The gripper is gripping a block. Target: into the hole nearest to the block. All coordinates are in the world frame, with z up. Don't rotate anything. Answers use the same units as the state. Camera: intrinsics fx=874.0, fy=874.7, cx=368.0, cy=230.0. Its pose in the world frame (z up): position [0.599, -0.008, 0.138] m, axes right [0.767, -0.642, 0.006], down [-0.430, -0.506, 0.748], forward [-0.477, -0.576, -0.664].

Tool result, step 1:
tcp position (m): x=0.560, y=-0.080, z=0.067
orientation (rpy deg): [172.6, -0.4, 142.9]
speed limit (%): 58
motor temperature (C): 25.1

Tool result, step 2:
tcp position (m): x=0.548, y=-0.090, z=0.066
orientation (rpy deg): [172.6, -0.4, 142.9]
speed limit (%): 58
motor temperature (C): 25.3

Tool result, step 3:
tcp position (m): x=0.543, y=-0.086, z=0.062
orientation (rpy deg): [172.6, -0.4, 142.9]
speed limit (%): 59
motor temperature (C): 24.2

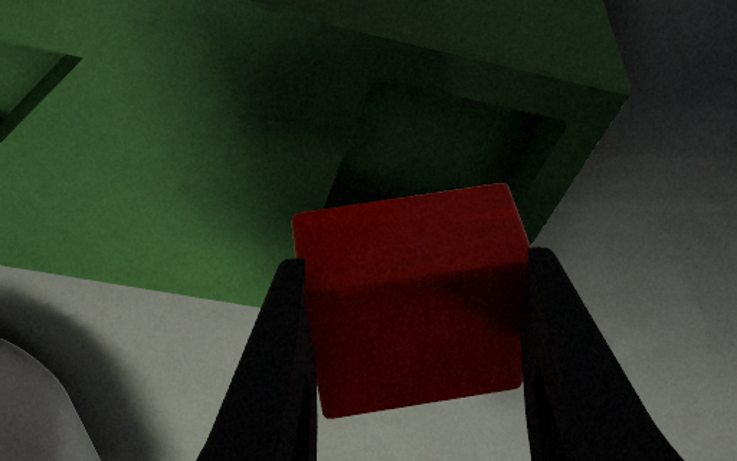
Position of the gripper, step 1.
x=0.560, y=-0.080, z=0.067

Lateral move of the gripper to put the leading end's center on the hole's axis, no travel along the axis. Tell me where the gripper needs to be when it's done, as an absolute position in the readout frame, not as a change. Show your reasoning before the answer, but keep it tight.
Now at x=0.543, y=-0.086, z=0.062
Move by x=0.003, y=-0.007, z=0.000
x: 0.543 + 0.003 = 0.546
y: -0.086 - 0.007 = -0.093
z: 0.062 + 0.000 = 0.062
So: x=0.546, y=-0.093, z=0.062

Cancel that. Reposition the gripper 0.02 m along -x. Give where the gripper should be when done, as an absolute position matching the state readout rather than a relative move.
x=0.523, y=-0.086, z=0.062
